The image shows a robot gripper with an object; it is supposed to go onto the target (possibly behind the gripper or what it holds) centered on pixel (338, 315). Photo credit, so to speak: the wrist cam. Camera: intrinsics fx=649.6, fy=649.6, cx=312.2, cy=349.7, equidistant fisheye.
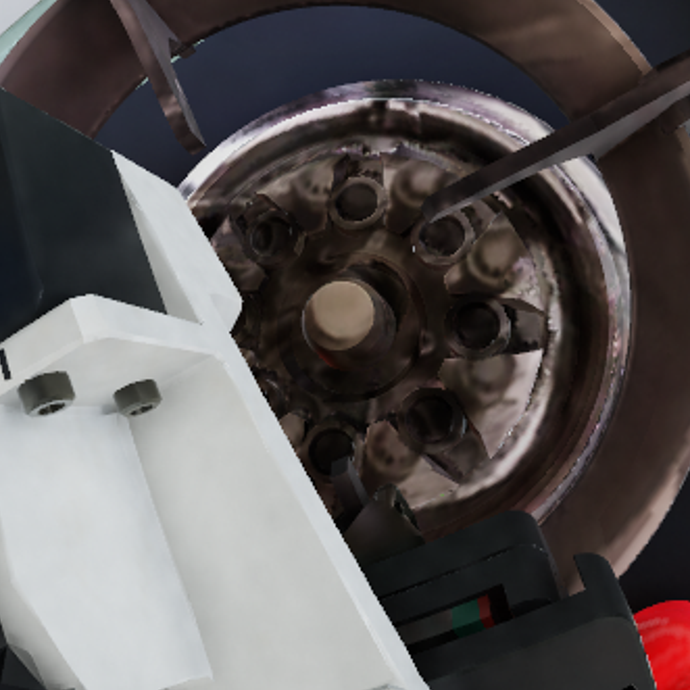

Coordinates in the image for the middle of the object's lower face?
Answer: [309, 304]
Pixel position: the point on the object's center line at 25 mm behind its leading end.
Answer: [285, 300]
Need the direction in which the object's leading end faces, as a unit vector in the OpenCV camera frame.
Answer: [0.27, -0.03, 0.96]
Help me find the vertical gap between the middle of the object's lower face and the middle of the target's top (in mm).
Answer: 27
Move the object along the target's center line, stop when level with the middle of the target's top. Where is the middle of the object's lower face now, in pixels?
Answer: [332, 325]
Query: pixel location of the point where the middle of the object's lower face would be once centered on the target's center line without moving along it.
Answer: [316, 292]
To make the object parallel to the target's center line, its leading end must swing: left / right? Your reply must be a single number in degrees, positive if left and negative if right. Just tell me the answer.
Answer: -1
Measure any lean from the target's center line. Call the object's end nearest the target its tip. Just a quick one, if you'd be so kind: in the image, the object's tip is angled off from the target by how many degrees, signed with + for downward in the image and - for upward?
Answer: -14°
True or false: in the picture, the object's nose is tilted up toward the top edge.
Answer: True
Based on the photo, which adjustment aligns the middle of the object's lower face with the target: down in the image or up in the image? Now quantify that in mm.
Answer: 4 mm up
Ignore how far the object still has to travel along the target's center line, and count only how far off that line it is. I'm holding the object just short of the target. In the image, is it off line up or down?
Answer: down
